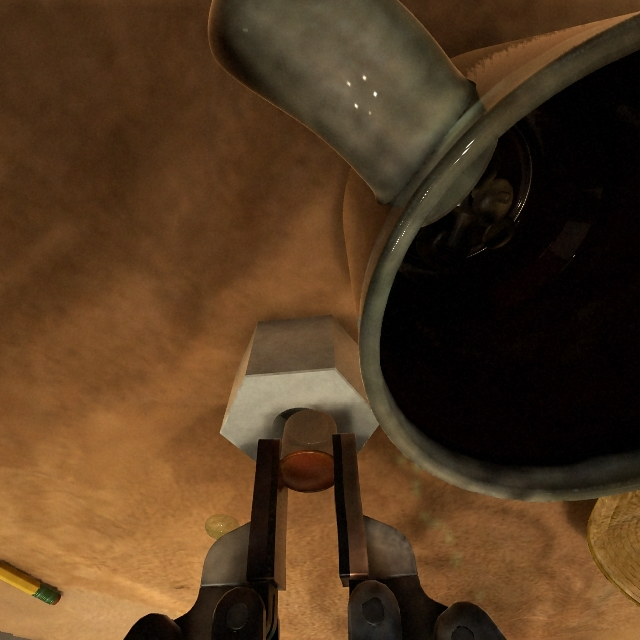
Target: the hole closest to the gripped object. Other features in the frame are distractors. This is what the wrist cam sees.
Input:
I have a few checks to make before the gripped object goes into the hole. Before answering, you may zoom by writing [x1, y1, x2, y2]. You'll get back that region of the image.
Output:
[220, 340, 370, 490]
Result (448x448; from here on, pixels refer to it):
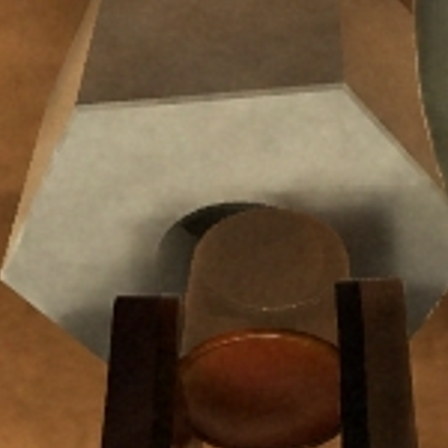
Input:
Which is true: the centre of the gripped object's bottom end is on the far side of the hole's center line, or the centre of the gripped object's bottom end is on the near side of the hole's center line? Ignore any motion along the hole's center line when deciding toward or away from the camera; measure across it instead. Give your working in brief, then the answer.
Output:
Leading end at (270, 259), hole at (239, 262)
Gap along the axis ≈ 1.6 mm
Pushed straight in, it lands at (270, 248)
Its miss has a component of 14.7 px to the near side
Scale that way ≈ 5.93 px/mm
Offset = 14.7 / 5.93 = 2.5 mm
Final answer: near side
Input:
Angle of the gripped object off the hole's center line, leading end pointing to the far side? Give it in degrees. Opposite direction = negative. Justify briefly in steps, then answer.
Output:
Leading end at (270, 259)
10 mm back along its center line: (268, 329)
If it were straight, that would be at (269, 328)
The difference has a component of 0.9 px to the far side
At about 6.12 px/mm, that's 0.9 / 6.12 = 0.1 mm
Its back end leans asin(0.1 / 10) = 1° that way, so its leading end points to the near side
Final answer: -1
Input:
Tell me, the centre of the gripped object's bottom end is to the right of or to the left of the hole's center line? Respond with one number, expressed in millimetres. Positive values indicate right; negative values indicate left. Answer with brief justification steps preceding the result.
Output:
Leading end at (270, 259), hole at (239, 262)
Gap along the axis ≈ 1.6 mm
Pushed straight in, it lands at (270, 248)
Its miss has a component of 30.5 px right
Scale that way ≈ 8.43 px/mm
Offset = 30.5 / 8.43 = 3.6 mm
Final answer: +3.6
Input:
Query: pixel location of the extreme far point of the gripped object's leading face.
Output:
(268, 311)
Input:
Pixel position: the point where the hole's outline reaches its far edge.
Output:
(238, 319)
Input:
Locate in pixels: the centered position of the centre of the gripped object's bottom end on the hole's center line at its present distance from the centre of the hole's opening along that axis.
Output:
(239, 273)
